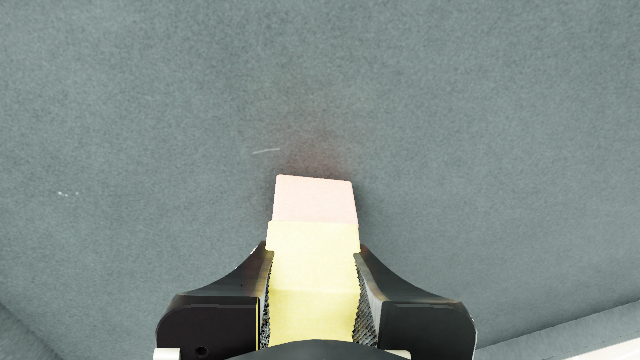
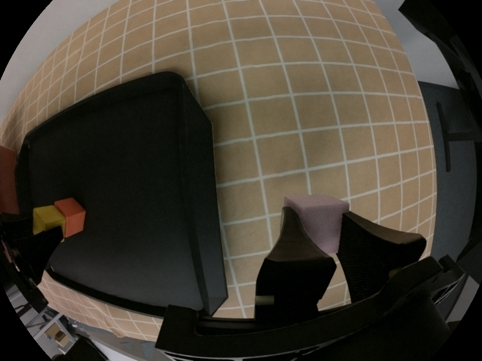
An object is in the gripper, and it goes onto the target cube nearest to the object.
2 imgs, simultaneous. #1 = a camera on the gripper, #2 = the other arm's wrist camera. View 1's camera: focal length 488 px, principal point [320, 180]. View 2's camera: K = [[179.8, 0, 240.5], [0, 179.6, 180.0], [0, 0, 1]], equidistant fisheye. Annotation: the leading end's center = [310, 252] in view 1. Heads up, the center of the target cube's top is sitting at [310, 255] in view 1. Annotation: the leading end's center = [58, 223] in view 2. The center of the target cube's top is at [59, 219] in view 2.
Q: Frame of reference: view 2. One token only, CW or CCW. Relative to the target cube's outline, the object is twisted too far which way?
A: CCW
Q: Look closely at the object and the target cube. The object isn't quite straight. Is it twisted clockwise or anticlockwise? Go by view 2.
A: anticlockwise
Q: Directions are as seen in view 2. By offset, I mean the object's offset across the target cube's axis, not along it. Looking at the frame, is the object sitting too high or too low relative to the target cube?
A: Too low
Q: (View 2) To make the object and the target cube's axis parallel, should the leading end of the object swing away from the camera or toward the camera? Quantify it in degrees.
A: toward, 4°
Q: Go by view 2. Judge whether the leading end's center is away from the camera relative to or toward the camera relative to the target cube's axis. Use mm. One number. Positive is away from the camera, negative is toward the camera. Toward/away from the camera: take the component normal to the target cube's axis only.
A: +2
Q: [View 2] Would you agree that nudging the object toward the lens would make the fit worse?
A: No
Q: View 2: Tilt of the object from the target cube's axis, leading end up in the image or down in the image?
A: down
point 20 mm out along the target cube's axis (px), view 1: [311, 289]
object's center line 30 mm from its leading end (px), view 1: [310, 312]
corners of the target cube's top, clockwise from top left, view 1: [273, 217], [359, 226], [345, 289], [266, 283]
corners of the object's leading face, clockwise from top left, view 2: [53, 204], [66, 218], [64, 241], [51, 227]
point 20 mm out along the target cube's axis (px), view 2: [48, 224]
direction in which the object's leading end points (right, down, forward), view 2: [-0.04, -0.01, 1.00]
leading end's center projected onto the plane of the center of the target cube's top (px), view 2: [59, 222]
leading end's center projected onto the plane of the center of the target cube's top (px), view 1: [310, 248]
